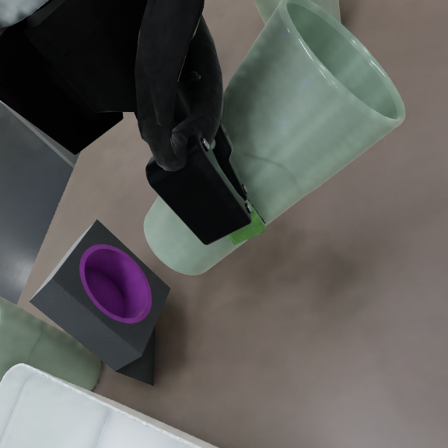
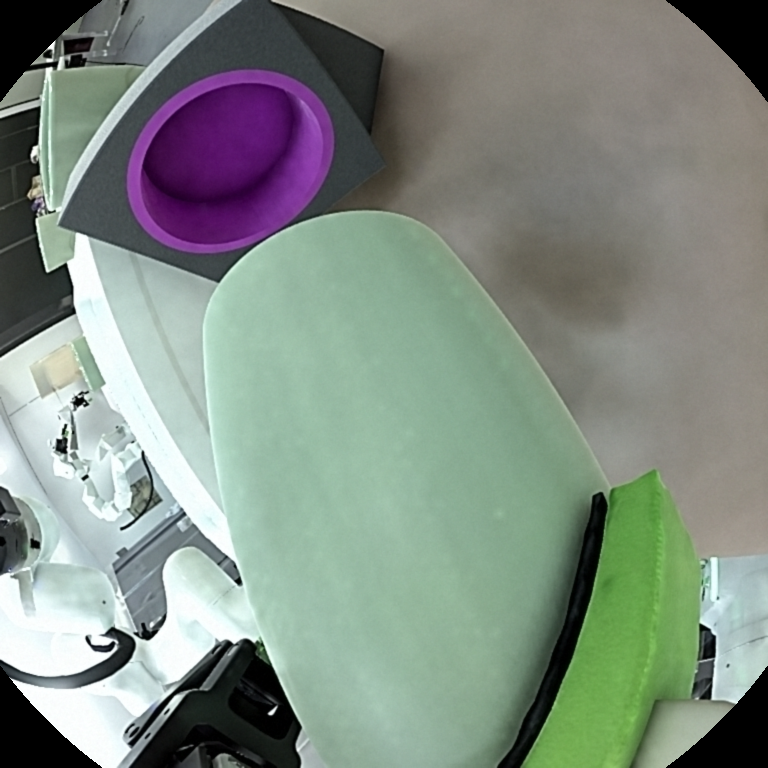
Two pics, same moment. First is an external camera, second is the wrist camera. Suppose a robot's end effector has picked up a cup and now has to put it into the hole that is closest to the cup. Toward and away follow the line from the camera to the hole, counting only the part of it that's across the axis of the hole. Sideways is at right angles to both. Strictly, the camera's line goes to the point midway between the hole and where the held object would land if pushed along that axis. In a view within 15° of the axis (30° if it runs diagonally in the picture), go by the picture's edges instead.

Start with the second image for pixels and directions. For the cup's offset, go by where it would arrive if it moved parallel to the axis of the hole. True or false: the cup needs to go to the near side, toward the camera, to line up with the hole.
True
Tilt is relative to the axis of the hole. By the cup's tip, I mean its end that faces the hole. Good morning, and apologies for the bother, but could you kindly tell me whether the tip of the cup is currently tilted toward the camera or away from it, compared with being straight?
Away
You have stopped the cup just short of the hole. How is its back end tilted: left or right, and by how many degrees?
Left, 7°
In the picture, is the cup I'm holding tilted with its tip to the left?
No
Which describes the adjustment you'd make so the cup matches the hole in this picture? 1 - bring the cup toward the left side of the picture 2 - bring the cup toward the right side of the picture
1
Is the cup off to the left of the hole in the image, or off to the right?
It's off to the right.
